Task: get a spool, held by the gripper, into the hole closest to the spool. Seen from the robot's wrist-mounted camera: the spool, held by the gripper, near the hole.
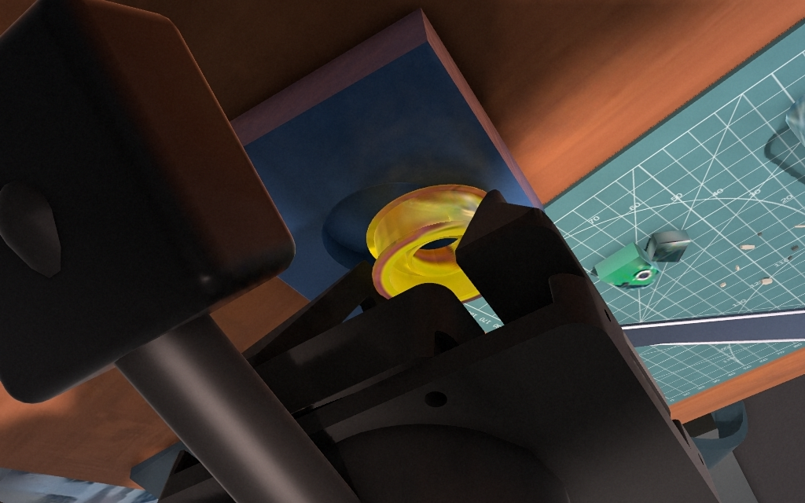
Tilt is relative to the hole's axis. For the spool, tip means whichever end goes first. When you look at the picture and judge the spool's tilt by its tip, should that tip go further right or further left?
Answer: The tip should go further right.
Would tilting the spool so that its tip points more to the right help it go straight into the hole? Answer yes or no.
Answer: yes
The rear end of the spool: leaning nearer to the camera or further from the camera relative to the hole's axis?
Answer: Further
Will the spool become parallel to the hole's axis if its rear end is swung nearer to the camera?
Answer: Yes
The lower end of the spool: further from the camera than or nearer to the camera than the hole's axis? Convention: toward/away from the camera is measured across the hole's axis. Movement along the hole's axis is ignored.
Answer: Nearer
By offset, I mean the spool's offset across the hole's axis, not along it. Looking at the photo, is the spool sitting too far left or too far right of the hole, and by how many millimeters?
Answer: Too far right, 14.9 mm
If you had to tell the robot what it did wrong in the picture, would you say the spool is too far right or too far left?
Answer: I'd say it's too far right.
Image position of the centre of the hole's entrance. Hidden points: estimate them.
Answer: (393, 233)
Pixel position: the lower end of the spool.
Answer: (435, 231)
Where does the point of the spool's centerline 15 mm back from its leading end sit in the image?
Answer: (443, 266)
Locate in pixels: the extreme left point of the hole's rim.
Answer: (323, 243)
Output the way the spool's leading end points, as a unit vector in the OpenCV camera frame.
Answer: [-0.15, -0.80, 0.58]
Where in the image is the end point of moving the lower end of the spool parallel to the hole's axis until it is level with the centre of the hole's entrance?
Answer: (433, 222)
